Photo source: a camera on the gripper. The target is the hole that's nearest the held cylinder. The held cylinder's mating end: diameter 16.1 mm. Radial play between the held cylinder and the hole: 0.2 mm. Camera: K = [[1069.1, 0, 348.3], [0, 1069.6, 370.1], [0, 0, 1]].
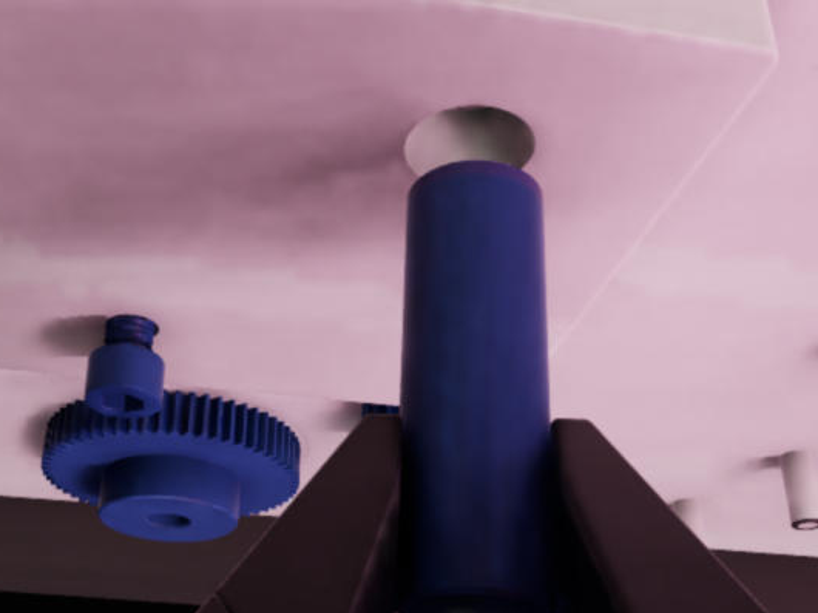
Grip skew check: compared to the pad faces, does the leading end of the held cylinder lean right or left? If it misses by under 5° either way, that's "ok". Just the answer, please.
ok
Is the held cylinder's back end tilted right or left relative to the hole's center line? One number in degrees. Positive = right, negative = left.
-2
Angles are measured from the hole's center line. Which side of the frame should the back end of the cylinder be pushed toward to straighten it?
Right
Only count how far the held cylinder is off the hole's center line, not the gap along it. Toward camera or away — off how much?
8.5 mm toward the camera.
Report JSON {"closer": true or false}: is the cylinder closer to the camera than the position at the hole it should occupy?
{"closer": true}
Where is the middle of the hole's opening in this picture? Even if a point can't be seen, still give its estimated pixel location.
(469, 149)
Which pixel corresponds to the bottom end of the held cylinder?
(474, 198)
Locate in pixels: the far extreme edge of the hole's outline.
(471, 187)
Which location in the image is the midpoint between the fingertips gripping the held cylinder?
(488, 437)
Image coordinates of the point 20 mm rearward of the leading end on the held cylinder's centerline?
(475, 347)
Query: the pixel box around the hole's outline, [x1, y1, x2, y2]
[405, 106, 534, 187]
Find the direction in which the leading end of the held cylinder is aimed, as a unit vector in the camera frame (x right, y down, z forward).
[0.05, -0.90, 0.44]
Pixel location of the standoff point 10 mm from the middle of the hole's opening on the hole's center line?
(472, 212)
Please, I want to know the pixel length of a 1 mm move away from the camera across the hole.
4.8
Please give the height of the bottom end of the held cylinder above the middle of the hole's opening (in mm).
14.0
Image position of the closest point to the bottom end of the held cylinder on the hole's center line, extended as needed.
(473, 238)
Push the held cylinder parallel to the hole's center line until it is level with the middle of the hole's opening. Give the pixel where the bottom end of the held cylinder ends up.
(470, 105)
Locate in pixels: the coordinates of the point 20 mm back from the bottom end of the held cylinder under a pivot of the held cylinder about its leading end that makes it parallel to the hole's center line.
(481, 347)
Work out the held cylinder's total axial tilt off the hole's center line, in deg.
2
